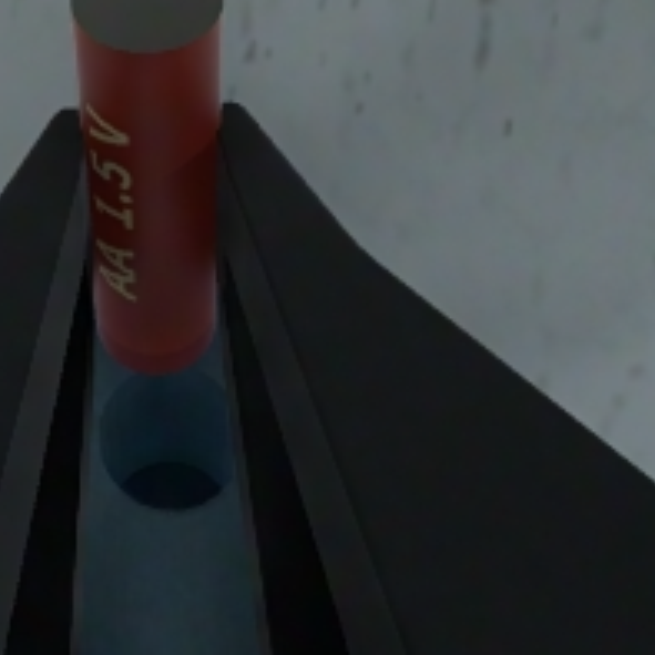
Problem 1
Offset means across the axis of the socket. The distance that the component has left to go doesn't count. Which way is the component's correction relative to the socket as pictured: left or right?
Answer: Right
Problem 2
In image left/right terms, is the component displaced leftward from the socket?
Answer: Yes
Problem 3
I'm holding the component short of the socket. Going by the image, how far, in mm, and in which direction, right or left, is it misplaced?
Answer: 1.6 mm, left
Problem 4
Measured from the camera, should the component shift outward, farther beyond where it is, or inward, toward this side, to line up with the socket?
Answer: Inward
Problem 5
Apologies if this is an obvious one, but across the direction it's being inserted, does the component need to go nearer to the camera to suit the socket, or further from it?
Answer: nearer
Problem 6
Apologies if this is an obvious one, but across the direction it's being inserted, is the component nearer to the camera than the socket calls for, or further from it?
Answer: further
